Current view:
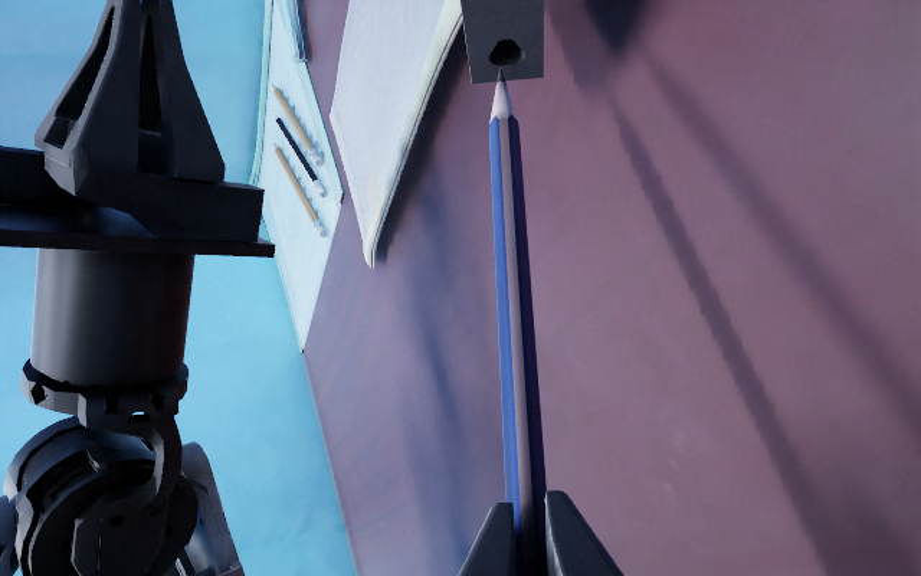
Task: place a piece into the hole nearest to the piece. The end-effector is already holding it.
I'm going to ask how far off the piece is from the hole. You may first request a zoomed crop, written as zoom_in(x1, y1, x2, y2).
zoom_in(410, 30, 570, 190)
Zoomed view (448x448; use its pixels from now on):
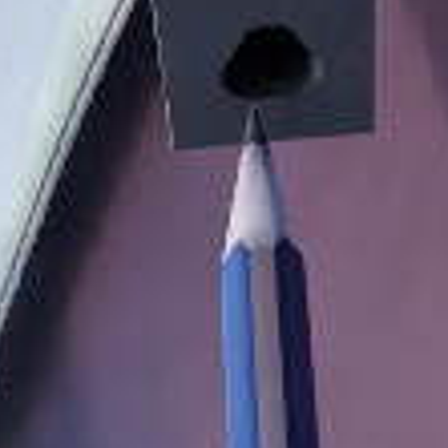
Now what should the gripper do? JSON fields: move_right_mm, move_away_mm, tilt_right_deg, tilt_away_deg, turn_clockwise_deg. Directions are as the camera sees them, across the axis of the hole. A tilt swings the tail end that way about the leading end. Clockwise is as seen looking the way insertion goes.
{"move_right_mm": 1.7, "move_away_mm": -2.4, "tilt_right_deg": -1, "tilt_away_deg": 5, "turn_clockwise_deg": 0}
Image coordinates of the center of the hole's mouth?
[270, 66]
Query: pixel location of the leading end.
[253, 106]
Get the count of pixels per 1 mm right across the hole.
11.2
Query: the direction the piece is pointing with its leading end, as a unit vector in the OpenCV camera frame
[-0.01, -0.86, 0.50]
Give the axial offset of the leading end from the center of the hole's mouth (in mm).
2.3
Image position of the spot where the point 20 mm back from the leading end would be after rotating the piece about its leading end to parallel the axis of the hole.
[261, 284]
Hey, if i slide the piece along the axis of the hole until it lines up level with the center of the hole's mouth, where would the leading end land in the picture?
[252, 87]
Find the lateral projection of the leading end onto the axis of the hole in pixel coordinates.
[271, 86]
